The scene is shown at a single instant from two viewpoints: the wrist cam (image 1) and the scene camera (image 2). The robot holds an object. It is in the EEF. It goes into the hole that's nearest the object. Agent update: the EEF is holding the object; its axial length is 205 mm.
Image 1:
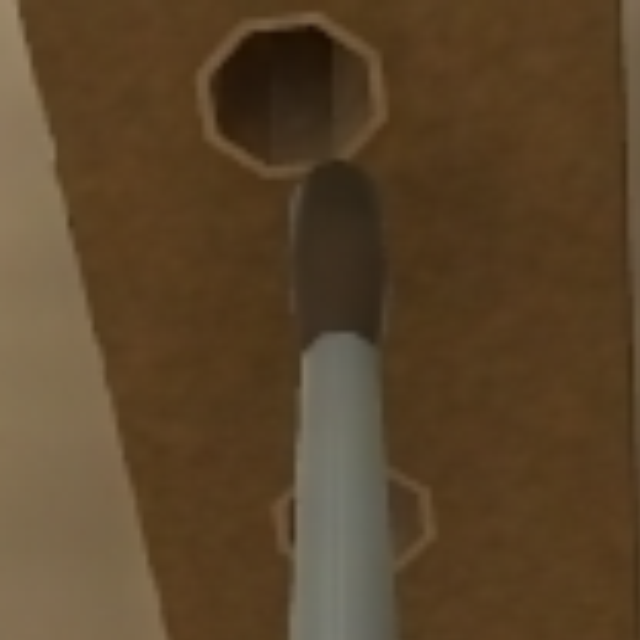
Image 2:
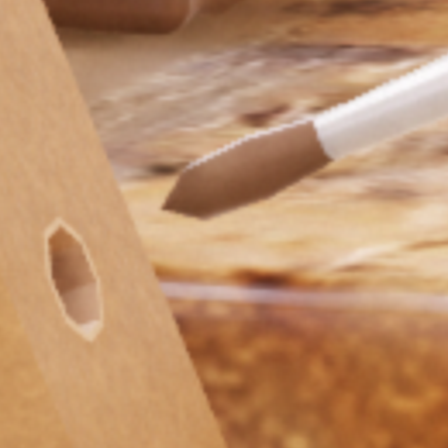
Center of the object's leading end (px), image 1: (336, 159)
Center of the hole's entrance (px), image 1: (291, 97)
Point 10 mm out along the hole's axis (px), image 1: (291, 212)
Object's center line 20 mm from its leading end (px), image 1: (341, 385)
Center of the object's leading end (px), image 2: (159, 209)
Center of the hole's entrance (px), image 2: (74, 279)
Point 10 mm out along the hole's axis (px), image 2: (167, 248)
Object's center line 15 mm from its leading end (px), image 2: (297, 151)
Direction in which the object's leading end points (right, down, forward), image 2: [-0.87, 0.39, 0.29]
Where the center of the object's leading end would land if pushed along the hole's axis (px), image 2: (71, 238)
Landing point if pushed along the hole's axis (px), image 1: (336, 48)

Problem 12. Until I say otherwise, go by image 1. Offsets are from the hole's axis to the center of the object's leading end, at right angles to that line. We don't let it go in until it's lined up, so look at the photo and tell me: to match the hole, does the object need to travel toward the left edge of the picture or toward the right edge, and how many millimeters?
Toward the left edge, 2.8 mm

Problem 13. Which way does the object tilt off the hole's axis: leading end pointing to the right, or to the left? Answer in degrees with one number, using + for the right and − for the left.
0

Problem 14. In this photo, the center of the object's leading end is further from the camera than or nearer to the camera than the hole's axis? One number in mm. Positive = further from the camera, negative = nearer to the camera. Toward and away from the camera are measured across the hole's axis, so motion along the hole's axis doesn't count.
-3.5

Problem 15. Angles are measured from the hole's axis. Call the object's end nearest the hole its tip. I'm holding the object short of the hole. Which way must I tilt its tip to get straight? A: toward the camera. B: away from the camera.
A

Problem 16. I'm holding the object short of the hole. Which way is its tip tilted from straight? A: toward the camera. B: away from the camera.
B
